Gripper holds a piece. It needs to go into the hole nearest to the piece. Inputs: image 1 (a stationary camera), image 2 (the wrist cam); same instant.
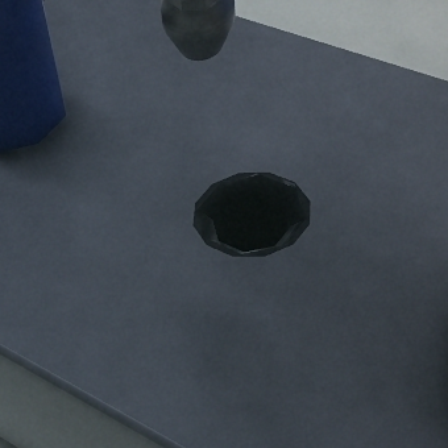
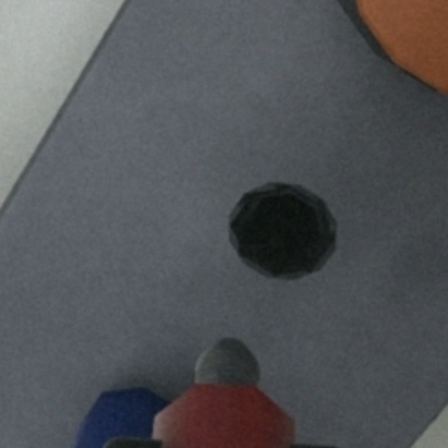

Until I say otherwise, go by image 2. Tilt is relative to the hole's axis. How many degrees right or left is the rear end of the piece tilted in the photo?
7° right.

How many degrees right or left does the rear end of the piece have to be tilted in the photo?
7° left.

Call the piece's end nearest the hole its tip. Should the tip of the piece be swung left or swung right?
It should be swung right.

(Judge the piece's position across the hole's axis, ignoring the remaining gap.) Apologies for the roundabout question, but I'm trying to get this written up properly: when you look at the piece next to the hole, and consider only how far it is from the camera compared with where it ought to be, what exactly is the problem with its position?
It's too far from the camera

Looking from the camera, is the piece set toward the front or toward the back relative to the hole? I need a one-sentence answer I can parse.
It is set toward the back.

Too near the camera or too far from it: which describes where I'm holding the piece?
Too far from it.

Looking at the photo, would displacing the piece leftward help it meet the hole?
No
